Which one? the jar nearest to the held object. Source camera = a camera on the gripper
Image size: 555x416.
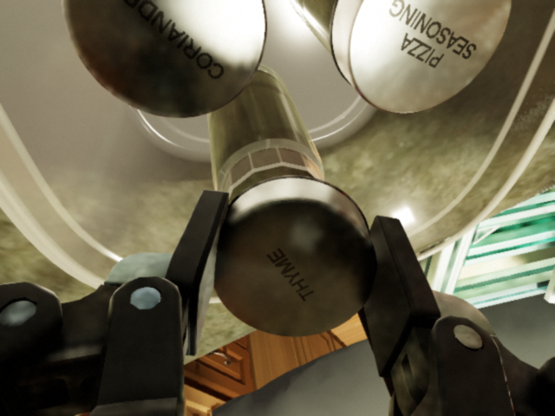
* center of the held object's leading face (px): (292, 246)
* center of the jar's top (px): (276, 207)
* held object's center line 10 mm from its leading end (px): (292, 265)
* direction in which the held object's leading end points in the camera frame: [0.05, -0.42, 0.91]
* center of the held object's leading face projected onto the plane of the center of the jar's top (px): (278, 197)
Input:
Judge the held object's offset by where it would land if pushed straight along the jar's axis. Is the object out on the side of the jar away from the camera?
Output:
No
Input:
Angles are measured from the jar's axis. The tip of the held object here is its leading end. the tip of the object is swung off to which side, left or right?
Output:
right
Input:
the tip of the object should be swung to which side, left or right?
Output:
left
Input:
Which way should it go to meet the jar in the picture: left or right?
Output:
Left
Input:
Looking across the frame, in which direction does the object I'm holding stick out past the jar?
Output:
To the right.
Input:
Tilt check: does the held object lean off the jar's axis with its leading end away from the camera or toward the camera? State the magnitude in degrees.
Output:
19 deg away
